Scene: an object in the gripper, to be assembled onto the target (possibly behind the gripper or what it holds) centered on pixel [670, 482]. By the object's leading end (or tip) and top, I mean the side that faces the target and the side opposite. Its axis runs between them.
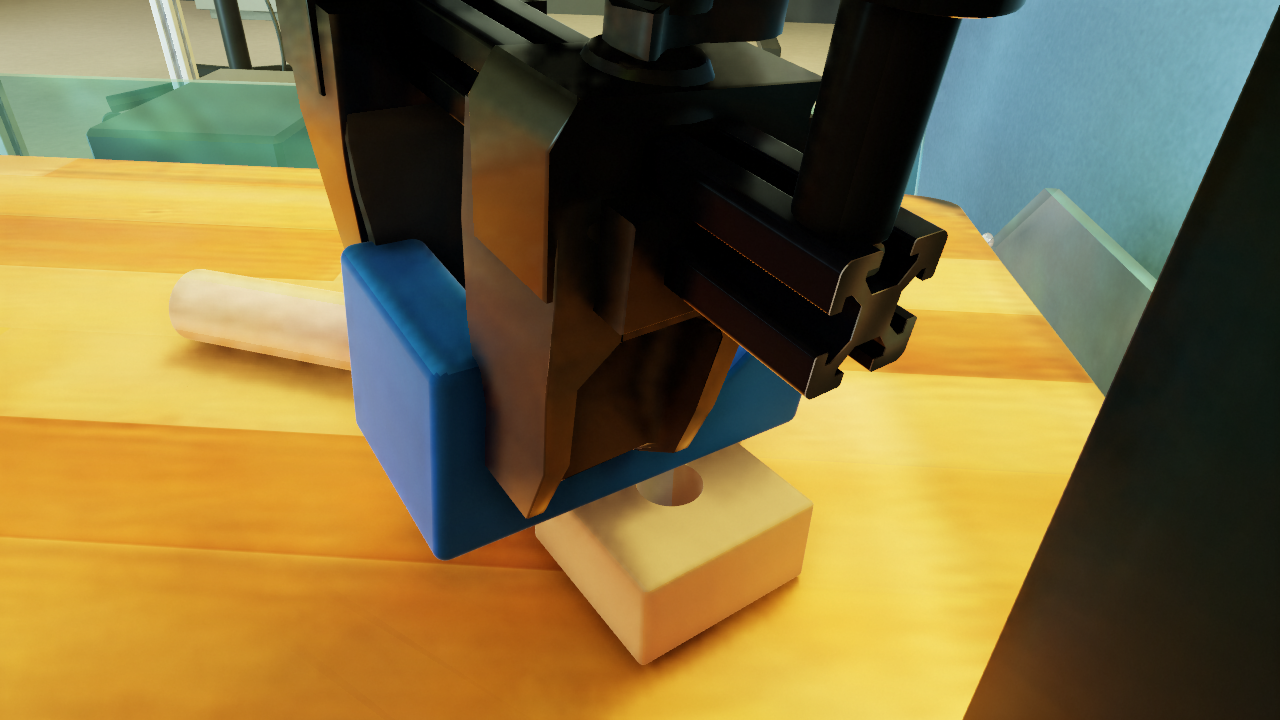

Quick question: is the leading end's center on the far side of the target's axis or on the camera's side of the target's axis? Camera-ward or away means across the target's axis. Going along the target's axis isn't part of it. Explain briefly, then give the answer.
Leading end at (587, 424), target at (670, 482)
Gap along the axis ≈ 3.1 mm
Pushed straight on, it lands at (588, 440)
Its miss has a component of 40.3 px away from the camera
Scale that way ≈ 4.33 px/mm
Offset = 40.3 / 4.33 = 9.3 mm
Final answer: far side

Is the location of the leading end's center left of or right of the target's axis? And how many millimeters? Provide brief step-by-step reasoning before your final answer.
Leading end at (587, 424), target at (670, 482)
Gap along the axis ≈ 3.1 mm
Pushed straight on, it lands at (588, 440)
Its miss has a component of 82.9 px left
Scale that way ≈ 6.77 px/mm
Offset = 82.9 / 6.77 = 12.2 mm
Final answer: 12.2 mm left

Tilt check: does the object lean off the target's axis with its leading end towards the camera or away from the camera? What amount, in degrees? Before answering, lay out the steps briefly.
If it were straight, the object would be seen about 53° from end-on
It's seen about 49° from end-on
Its top leans 53 - 49 = 4° towards the camera, so its leading end points away from the camera
Final answer: 4° away

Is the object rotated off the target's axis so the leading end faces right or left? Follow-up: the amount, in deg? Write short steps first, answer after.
Leading end at (587, 424)
10 mm back along its center line: (594, 371)
If it were straight, that would be at (587, 368)
The difference has a component of 7.3 px right
At about 6.98 px/mm, that's 7.3 / 6.98 = 1.0 mm
Its top leans asin(1.0 / 10) = 6° that way, so its leading end points left
Final answer: 6° left

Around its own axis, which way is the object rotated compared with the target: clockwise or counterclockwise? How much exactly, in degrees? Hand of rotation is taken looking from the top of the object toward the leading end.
1° clockwise

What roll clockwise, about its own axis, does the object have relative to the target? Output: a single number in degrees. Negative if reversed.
1

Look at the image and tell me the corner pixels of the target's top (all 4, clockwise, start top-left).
(527, 466), (687, 400), (818, 499), (646, 595)

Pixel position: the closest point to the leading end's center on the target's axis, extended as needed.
(671, 465)
